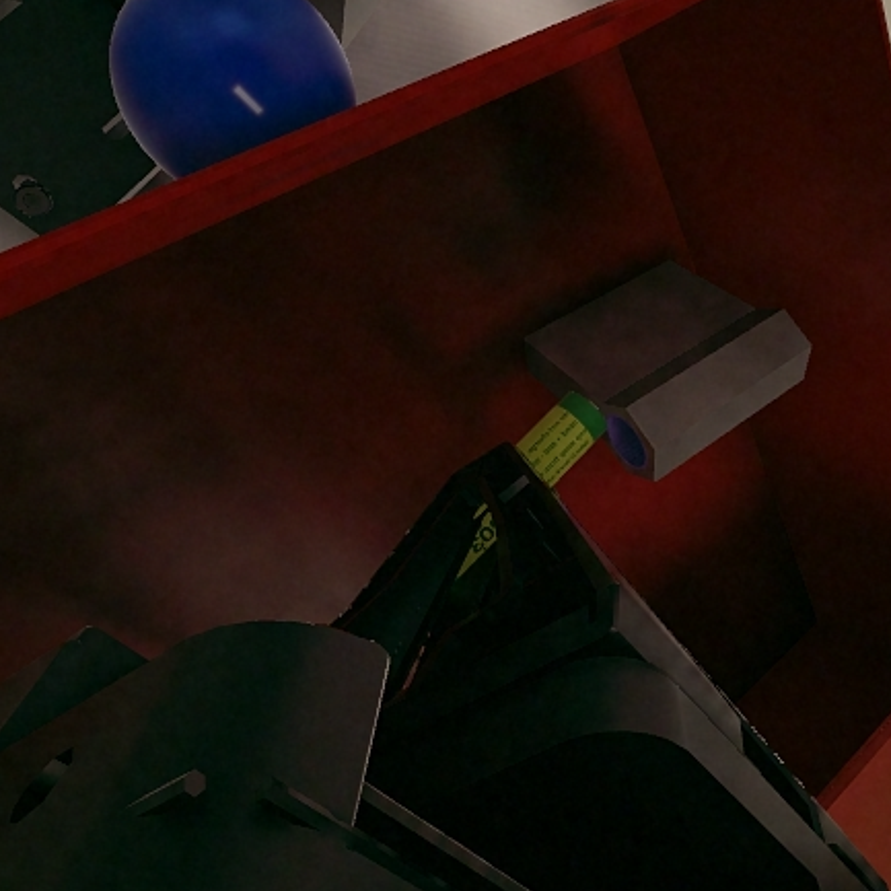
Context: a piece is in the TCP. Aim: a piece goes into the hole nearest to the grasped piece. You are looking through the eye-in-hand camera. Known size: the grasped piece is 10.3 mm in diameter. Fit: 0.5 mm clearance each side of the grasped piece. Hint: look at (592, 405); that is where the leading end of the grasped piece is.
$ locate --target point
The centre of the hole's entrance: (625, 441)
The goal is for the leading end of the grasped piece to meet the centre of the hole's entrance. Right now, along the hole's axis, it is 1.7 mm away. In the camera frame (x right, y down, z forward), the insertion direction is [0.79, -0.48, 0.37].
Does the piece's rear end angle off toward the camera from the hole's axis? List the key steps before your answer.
If it were straight, the piece would be seen about 65° from end-on
It's seen about 75° from end-on
Its rear end leans 75 - 65 = 10° away from the camera, so its leading end points toward the camera
Final answer: No

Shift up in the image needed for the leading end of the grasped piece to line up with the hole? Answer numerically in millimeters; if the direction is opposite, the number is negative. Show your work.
Leading end at (592, 405), hole at (625, 441)
Gap along the axis ≈ 1.7 mm
Pushed straight in, it lands at (599, 401)
Its miss has a component of 48.1 px up in the image
Scale that way ≈ 5.13 px/mm
Offset = 48.1 / 5.13 = 9.4 mm
Final answer: -9.4

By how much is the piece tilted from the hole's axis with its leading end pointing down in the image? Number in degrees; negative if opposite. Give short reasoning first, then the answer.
Leading end at (592, 405)
10 mm back along its center line: (557, 441)
If it were straight, that would be at (551, 430)
The difference has a component of 12.1 px down in the image
At about 5.25 px/mm, that's 12.1 / 5.25 = 2.3 mm
Its rear end leans asin(2.3 / 10) = 13° that way, so its leading end points up in the image
Final answer: -13

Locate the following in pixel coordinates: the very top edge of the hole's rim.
(610, 417)

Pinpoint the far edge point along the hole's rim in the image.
(615, 447)

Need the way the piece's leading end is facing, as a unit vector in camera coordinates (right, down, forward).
[0.68, -0.69, 0.22]

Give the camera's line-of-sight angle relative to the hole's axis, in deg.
65°

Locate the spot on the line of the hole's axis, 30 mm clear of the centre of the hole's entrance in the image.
(497, 525)

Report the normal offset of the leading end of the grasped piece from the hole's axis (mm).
9.4 mm
